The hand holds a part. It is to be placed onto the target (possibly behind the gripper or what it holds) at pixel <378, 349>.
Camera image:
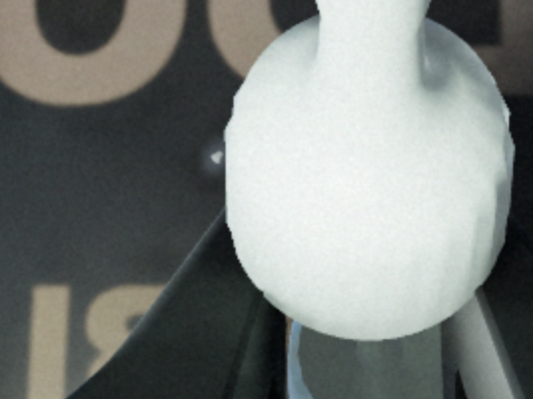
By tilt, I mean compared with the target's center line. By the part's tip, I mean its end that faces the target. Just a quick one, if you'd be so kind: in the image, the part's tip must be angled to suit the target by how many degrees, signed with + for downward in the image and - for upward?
-16°

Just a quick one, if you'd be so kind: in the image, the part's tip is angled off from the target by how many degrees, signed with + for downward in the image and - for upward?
+16°

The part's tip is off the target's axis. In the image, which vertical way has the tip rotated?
Down

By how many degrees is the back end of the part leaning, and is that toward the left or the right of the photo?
4°, toward the right.

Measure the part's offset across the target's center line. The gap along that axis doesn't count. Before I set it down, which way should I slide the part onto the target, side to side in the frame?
Left

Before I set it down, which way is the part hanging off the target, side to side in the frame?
Right

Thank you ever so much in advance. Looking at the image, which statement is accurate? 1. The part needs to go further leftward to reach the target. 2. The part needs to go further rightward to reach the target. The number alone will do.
1

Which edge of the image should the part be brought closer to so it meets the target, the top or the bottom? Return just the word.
bottom

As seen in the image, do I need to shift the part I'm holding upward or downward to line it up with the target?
downward

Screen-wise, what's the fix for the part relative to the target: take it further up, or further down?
Take it further down on the screen.
